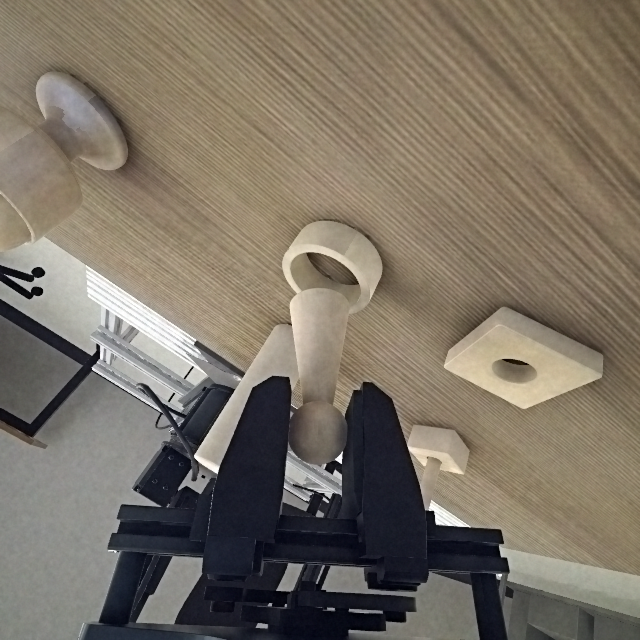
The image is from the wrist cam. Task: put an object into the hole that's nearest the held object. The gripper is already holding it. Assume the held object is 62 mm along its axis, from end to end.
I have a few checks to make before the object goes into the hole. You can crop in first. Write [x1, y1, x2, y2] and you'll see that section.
[150, 150, 500, 500]
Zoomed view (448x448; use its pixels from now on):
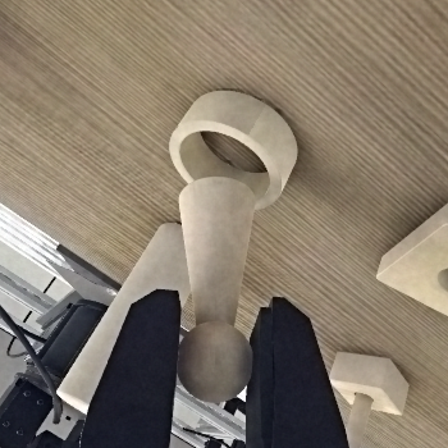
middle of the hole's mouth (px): (223, 169)
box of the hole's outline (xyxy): [179, 131, 269, 203]
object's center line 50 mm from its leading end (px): (214, 353)
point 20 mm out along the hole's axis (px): (197, 214)
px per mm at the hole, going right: 3.0
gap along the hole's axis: 13.0 mm
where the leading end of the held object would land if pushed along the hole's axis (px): (233, 172)
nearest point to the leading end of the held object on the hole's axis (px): (206, 198)
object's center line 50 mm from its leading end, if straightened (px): (138, 339)
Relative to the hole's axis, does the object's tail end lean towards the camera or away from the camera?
towards
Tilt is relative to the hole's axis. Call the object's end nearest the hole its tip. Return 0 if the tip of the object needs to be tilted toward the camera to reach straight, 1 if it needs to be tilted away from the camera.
0
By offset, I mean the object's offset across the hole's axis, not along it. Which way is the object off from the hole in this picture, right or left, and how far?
Right, 3.4 mm
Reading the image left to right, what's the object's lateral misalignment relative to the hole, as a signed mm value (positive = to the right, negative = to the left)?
+3.4 mm
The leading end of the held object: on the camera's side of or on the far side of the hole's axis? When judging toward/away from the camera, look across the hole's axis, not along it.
camera's side
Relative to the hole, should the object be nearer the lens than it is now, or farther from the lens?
Farther
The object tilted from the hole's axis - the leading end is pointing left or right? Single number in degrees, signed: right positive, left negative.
-22
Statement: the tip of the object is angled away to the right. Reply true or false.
false
